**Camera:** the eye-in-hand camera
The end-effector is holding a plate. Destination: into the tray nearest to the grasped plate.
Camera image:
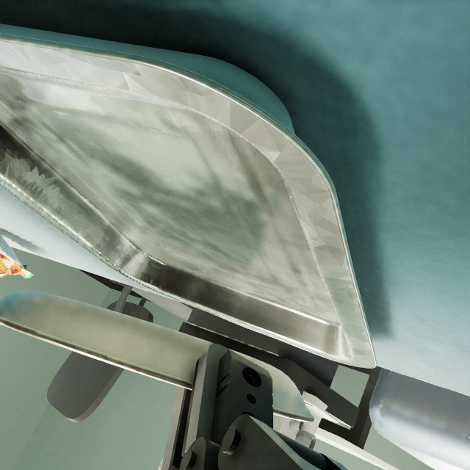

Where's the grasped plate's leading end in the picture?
(159, 328)
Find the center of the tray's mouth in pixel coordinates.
(162, 244)
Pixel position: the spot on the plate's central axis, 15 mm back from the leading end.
(147, 364)
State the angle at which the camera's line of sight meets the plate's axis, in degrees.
88 degrees
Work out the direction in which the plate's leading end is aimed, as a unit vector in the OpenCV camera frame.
[0.29, -0.93, 0.24]
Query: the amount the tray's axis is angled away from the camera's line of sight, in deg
78 degrees
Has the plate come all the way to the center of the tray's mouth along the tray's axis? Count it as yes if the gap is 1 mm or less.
no
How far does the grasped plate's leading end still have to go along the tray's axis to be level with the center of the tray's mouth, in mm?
34 mm
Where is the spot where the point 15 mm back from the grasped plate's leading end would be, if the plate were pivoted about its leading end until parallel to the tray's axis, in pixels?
(142, 363)
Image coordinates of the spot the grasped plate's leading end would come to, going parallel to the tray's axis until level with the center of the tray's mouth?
(195, 256)
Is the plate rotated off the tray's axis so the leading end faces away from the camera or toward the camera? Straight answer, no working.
toward
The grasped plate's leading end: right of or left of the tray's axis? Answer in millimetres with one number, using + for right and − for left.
+15
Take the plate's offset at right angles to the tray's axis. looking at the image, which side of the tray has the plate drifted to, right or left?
right
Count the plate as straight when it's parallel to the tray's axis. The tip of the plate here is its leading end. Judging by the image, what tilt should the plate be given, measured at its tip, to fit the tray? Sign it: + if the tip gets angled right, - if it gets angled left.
8°
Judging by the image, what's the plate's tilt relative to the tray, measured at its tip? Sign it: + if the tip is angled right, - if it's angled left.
-8°
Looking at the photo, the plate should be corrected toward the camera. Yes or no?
No
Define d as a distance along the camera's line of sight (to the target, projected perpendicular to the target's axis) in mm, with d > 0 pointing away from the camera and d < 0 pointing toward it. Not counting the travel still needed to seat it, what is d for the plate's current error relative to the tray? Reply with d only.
-9
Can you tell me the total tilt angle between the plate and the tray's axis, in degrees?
8 degrees
